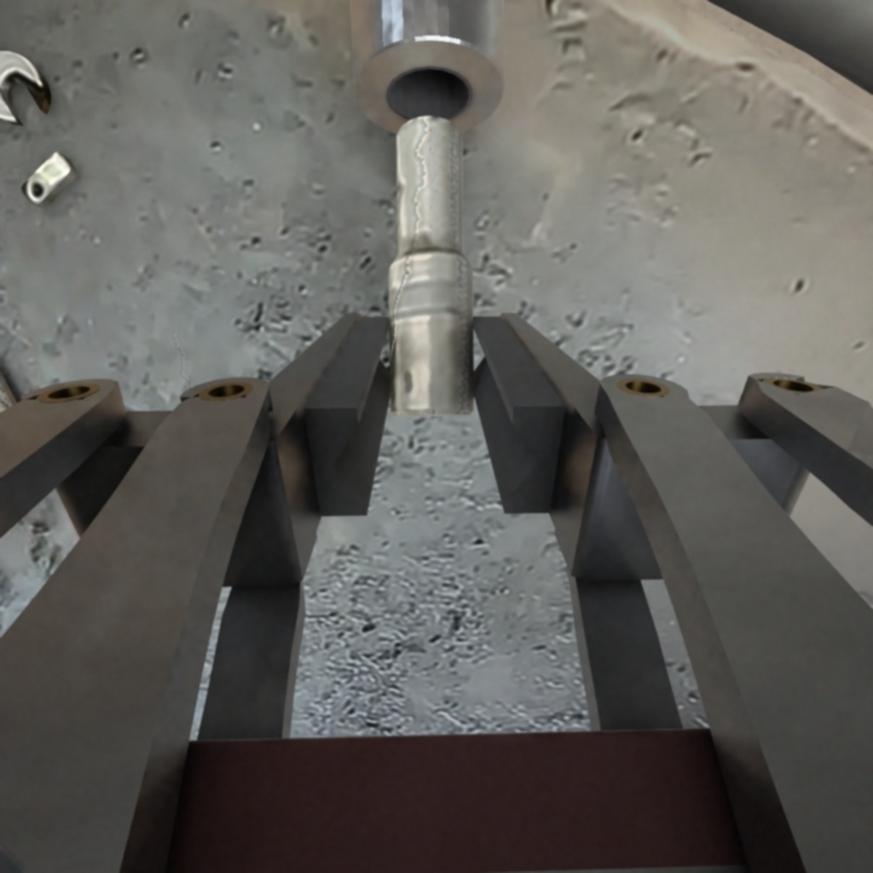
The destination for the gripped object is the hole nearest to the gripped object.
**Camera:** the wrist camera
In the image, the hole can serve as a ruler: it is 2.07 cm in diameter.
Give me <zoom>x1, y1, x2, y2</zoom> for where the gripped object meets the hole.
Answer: <zoom>110, 20, 590, 500</zoom>
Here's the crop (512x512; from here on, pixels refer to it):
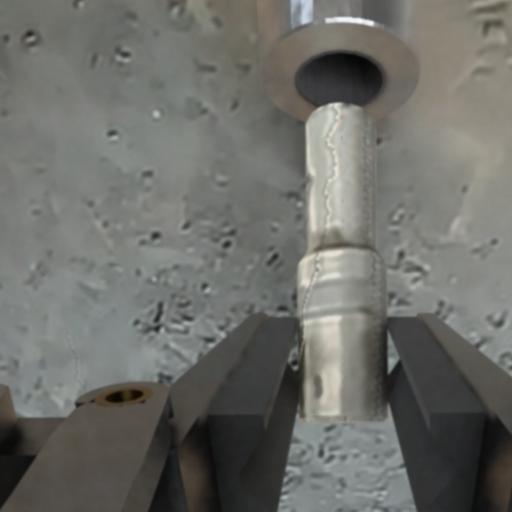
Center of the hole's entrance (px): [340, 83]
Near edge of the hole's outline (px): [339, 52]
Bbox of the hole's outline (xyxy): [298, 52, 382, 108]
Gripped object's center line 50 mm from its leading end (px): [343, 324]
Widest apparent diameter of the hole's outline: 84 px
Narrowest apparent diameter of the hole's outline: 55 px
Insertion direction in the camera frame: [-0.03, -0.99, -0.12]
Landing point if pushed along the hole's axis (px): [339, 89]
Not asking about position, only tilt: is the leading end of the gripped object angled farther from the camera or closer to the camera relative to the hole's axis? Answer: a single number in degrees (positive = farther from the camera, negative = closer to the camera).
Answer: 5.8
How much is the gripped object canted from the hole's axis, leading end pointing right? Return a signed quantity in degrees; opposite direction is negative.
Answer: 0.8
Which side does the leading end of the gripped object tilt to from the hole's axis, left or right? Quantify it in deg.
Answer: Right, 0.8 degrees
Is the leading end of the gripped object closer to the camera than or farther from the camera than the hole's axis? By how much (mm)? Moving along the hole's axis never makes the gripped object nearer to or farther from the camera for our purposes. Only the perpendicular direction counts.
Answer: Farther, 2.3 mm
